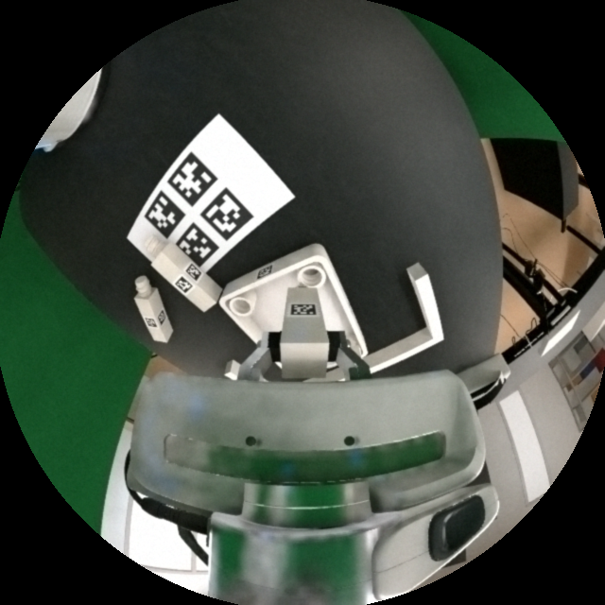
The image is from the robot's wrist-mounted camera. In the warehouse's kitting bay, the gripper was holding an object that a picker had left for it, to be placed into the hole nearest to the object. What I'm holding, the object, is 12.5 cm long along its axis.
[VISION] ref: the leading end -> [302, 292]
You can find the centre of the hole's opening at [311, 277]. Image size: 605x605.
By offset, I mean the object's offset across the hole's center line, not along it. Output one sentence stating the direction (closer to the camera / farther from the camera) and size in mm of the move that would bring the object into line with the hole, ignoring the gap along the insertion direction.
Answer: Move it 16 mm closer to the camera.
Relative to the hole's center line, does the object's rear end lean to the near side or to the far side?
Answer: Near side
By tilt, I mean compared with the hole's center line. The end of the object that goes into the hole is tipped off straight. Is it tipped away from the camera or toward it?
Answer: away
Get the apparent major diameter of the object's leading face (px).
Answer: 17
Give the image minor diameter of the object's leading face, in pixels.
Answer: 16
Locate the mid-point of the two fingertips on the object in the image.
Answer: [303, 336]
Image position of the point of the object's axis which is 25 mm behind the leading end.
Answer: [302, 300]
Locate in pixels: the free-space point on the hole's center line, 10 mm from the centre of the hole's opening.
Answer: [311, 282]
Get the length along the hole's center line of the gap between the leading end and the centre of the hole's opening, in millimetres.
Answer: 5
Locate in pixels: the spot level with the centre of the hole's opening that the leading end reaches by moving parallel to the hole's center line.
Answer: [302, 289]
